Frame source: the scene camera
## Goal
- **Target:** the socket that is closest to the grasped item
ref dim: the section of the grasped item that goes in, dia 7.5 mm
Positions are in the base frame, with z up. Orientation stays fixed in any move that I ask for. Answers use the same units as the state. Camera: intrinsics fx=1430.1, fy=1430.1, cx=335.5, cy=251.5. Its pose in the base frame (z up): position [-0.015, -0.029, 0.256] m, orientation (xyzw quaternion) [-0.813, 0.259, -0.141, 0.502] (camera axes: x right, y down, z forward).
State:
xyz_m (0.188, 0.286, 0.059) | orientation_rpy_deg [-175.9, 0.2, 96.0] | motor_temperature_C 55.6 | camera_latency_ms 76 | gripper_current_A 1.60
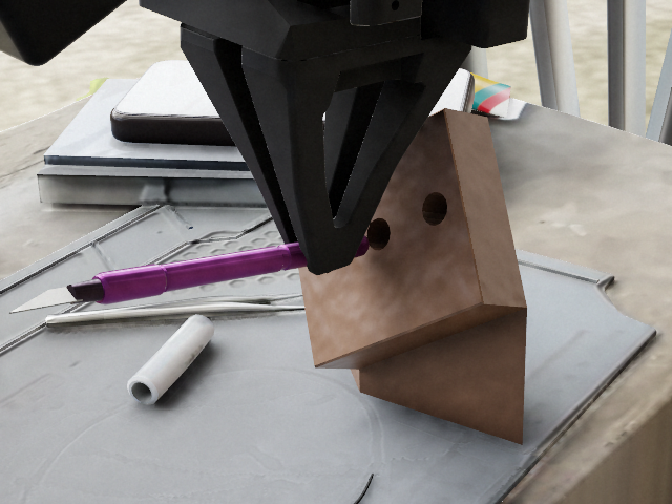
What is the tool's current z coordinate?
0.059
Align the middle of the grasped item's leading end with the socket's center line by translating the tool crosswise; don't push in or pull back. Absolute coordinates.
(0.190, 0.284, 0.063)
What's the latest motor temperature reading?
55.6 C
